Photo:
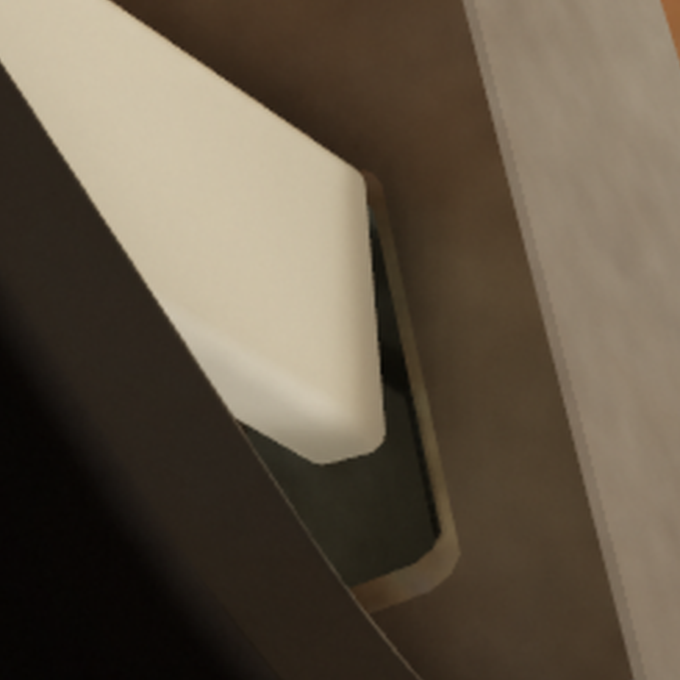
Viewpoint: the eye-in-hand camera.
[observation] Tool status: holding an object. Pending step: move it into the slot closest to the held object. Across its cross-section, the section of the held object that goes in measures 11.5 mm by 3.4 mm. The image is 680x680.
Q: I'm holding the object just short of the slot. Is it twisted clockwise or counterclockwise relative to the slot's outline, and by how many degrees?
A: Clockwise, 8 degrees.
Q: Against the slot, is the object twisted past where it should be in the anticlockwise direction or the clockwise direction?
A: clockwise
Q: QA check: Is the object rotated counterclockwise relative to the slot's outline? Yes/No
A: No
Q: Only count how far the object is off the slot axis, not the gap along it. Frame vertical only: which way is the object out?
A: Toward the top
